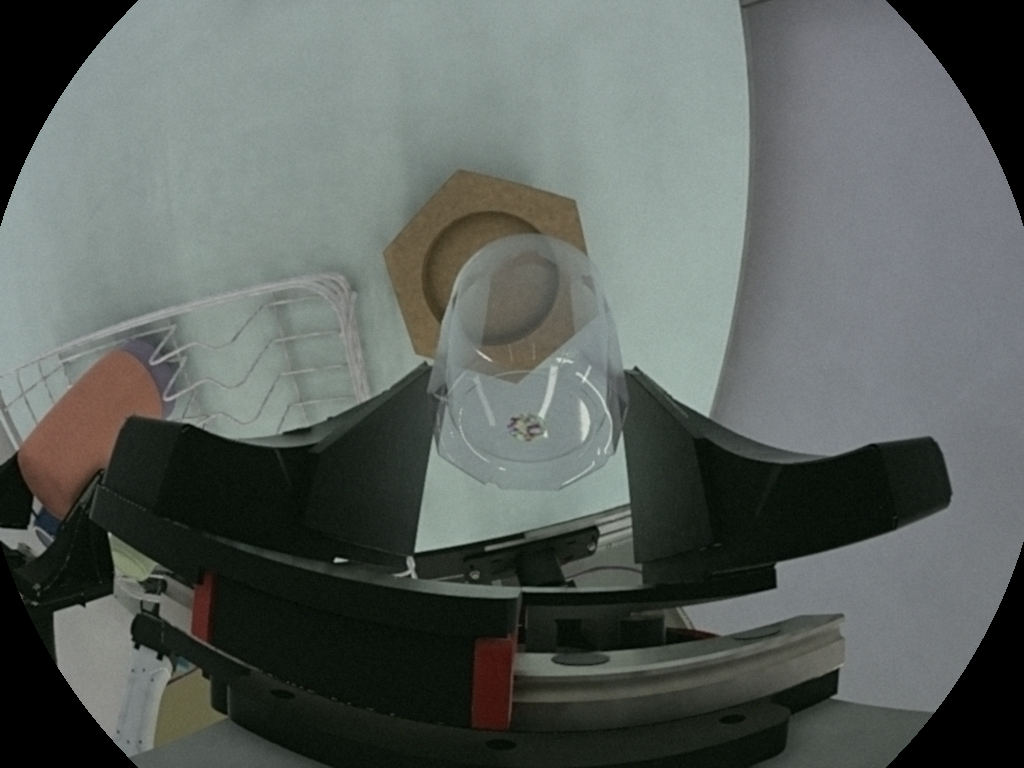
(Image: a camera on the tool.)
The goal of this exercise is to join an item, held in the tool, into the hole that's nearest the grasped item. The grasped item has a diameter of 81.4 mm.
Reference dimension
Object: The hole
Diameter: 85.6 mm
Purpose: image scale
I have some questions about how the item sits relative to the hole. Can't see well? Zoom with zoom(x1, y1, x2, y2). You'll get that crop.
zoom(360, 110, 700, 450)
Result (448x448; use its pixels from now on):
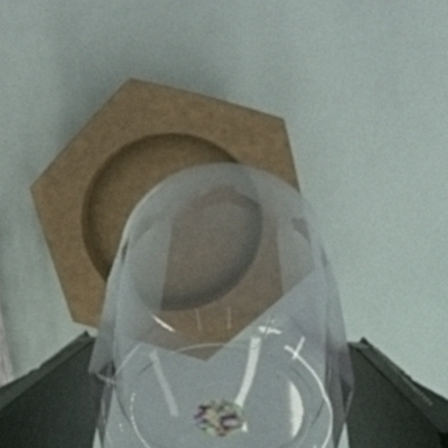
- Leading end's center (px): [224, 261]
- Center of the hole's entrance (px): [169, 224]
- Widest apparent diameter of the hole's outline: 182 px
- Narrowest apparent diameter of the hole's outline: 177 px
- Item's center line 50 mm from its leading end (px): [221, 333]
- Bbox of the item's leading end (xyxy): [122, 161, 325, 344]
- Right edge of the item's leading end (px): [325, 264]
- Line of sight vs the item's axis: 26°
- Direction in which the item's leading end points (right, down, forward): [0.06, -0.61, 0.79]
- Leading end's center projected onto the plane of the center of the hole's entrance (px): [226, 244]
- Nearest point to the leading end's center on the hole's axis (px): [156, 237]
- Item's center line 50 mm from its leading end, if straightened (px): [217, 299]
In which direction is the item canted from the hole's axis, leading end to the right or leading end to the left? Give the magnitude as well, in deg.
Left, 1°
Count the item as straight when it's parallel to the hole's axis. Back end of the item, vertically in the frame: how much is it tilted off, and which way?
13°, down
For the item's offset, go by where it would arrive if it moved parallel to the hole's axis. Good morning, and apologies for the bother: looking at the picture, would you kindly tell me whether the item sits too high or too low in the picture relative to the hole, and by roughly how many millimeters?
Too low, by 9.3 mm
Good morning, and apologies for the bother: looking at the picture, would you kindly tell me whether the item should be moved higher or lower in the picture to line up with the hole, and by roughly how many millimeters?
Higher, by 9.3 mm
